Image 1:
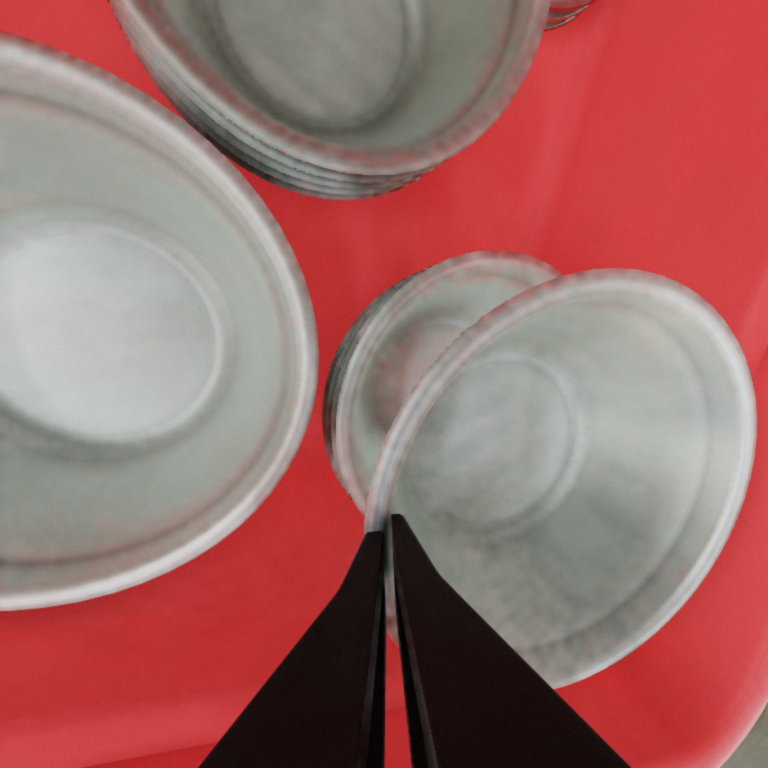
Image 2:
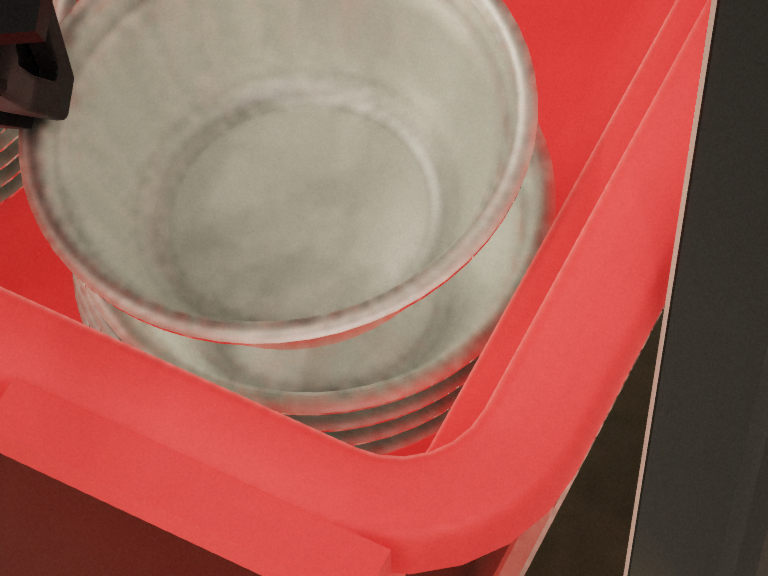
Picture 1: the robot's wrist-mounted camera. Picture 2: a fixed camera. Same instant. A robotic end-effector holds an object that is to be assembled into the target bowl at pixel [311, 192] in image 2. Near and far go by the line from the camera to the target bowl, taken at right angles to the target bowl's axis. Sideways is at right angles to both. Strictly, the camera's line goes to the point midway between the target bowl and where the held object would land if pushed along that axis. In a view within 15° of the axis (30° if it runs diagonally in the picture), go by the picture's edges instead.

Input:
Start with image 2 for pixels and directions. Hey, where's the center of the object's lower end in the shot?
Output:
(299, 216)

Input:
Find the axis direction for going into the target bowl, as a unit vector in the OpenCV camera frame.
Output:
[0.01, 0.48, 0.87]

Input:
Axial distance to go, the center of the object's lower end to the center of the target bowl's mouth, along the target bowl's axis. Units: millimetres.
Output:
6.0 mm

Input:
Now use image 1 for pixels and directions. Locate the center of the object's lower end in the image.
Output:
(495, 444)

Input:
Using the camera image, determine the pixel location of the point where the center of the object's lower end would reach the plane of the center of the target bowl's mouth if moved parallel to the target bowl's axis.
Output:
(487, 439)

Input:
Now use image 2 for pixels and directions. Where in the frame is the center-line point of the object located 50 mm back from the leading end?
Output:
(278, 123)

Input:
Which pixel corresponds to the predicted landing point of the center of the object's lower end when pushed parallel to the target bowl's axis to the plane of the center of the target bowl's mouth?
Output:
(300, 226)

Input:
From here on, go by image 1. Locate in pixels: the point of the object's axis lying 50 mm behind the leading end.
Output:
(576, 499)

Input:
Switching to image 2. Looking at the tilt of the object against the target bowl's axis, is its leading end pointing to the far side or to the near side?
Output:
Near side

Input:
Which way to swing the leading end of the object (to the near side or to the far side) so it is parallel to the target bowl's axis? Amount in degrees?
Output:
Far side, 2.0 deg

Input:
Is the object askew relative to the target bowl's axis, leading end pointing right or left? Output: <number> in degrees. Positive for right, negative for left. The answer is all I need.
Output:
4.7

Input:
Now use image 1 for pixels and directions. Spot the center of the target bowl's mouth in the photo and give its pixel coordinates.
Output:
(490, 414)

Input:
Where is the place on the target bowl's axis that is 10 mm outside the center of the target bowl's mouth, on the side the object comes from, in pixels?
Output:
(504, 421)

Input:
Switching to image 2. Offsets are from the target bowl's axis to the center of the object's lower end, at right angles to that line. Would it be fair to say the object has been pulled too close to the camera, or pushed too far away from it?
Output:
pulled

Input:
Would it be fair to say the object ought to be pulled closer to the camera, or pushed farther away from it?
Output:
pushed
